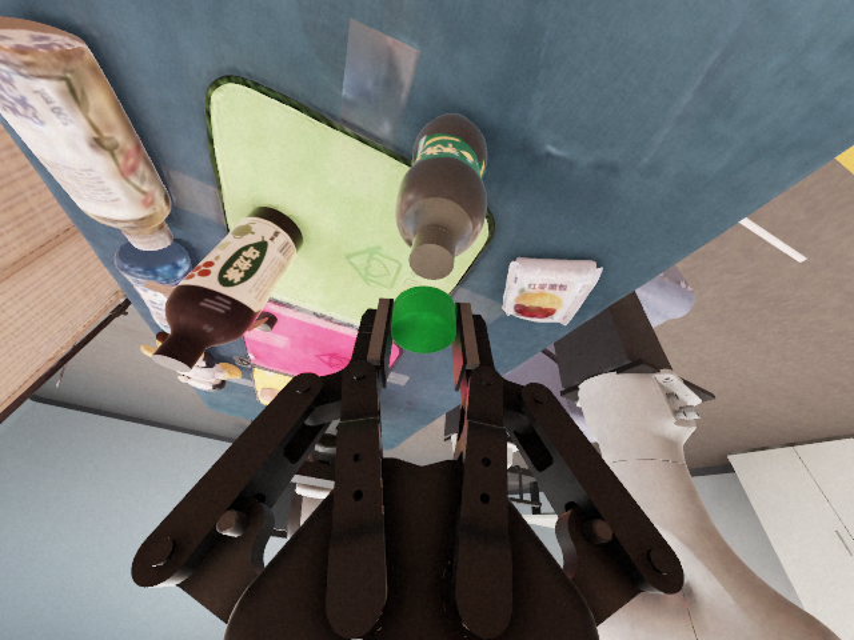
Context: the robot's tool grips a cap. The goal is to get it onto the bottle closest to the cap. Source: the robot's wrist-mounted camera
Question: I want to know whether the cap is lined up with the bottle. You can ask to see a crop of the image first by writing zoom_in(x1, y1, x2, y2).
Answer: zoom_in(360, 220, 510, 370)
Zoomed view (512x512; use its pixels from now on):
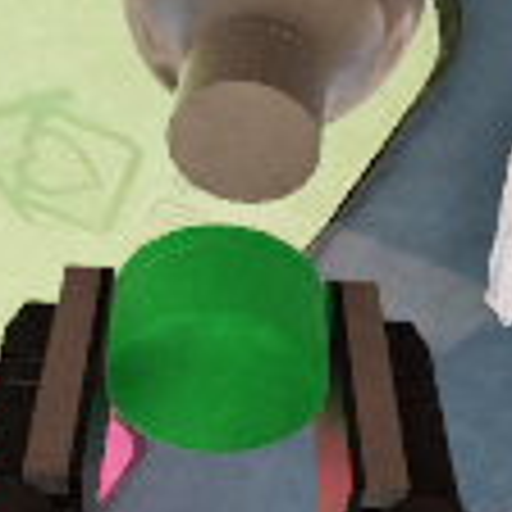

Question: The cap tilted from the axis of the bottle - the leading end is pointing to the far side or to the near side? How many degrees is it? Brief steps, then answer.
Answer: Leading end at (219, 300)
10 mm back along its center line: (217, 352)
If it were straight, that would be at (210, 354)
The difference has a component of 3.1 px to the near side
At about 4.36 px/mm, that's 3.1 / 4.36 = 0.7 mm
Its back end leans asin(0.7 / 10) = 4° that way, so its leading end points to the far side
Answer: far side, 4°

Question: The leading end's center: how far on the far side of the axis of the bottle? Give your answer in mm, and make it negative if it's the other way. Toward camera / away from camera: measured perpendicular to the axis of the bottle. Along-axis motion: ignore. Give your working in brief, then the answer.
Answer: Leading end at (219, 300), bottle at (243, 146)
Gap along the axis ≈ 32.2 mm
Pushed straight on, it lands at (244, 155)
Its miss has a component of 8.2 px to the far side
Scale that way ≈ 4.68 px/mm
Offset = 8.2 / 4.68 = 1.8 mm
Answer: 1.8

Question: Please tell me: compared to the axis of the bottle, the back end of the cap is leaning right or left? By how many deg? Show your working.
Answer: Leading end at (219, 300)
10 mm back along its center line: (217, 352)
If it were straight, that would be at (210, 354)
The difference has a component of 7.3 px right
At about 7.28 px/mm, that's 7.3 / 7.28 = 1.0 mm
Its back end leans asin(1.0 / 10) = 6° that way, so its leading end points left
Answer: right, 6°

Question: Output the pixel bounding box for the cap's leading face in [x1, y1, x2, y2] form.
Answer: [113, 220, 325, 368]

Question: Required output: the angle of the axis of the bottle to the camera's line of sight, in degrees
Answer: 40°

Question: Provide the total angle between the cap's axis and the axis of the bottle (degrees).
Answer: 7°
